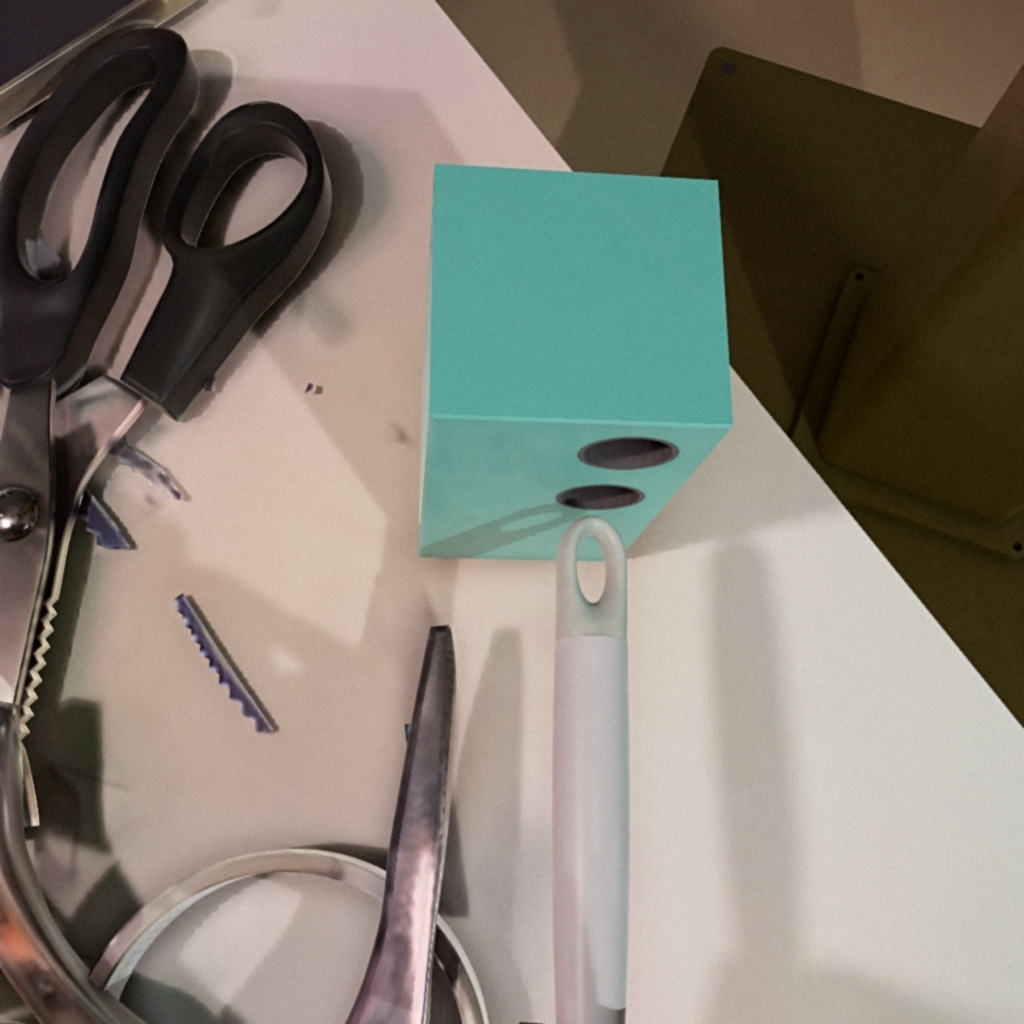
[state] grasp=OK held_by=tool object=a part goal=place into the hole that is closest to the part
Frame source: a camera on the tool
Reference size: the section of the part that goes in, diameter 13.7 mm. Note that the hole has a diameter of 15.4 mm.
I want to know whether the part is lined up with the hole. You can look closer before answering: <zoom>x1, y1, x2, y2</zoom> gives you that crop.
<zoom>410, 430, 780, 800</zoom>
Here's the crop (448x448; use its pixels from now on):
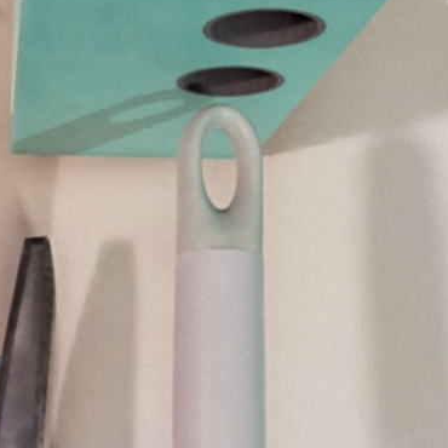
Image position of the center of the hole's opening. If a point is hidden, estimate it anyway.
x=230, y=81
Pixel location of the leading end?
x=219, y=105
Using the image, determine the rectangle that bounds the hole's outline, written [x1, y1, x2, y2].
[182, 67, 278, 95]
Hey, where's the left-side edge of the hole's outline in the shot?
x=181, y=83
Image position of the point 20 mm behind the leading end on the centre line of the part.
x=219, y=228
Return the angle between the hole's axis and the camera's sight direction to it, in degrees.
73
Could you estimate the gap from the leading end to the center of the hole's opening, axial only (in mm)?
4
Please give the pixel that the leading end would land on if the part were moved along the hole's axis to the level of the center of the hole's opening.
x=218, y=82
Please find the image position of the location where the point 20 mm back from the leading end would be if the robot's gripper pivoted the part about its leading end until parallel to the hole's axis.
x=222, y=229
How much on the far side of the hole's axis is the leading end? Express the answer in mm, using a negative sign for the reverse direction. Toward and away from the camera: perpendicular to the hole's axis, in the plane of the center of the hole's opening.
0
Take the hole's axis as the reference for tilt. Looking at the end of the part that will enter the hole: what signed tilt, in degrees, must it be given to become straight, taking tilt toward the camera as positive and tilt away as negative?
4°
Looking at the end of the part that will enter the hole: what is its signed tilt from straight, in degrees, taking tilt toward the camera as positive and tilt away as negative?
-4°
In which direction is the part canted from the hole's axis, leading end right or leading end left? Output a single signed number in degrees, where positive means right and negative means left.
1
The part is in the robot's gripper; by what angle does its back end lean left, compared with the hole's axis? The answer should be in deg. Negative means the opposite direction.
1
